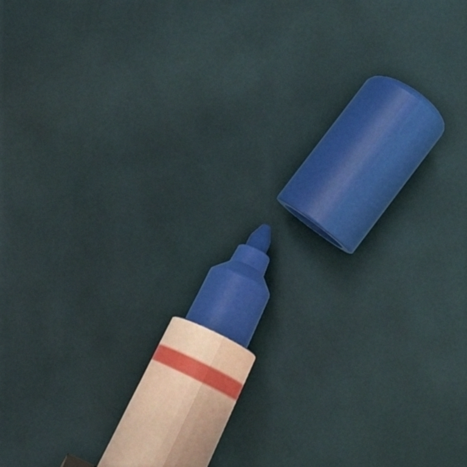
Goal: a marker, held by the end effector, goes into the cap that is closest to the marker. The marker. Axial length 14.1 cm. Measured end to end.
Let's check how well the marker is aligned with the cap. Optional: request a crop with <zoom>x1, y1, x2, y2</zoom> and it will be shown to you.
<zoom>180, 130, 430, 380</zoom>
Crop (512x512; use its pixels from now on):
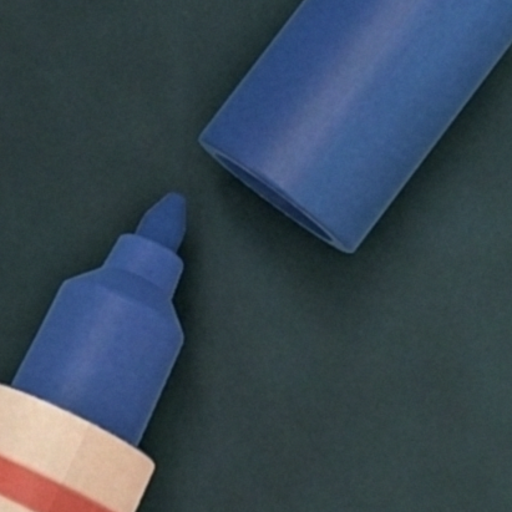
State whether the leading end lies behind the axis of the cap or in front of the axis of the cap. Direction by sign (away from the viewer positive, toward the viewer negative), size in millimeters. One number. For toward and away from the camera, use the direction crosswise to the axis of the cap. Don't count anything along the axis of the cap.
2.6
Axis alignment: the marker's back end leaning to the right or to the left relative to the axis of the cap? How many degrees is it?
Right, 12°
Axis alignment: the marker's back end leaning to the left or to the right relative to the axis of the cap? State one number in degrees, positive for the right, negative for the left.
12
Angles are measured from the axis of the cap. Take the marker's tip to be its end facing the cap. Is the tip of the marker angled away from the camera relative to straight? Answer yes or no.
yes
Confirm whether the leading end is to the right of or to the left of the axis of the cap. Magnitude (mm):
Left, 7.7 mm
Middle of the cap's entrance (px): (272, 196)
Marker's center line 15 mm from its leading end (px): (116, 325)
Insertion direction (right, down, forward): [0.60, -0.80, -0.02]
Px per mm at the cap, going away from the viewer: 0.8
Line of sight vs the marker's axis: 71°
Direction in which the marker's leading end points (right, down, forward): [0.42, -0.86, 0.29]
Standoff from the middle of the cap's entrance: 5.4 mm
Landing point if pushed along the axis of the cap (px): (210, 152)
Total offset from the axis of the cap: 8.1 mm
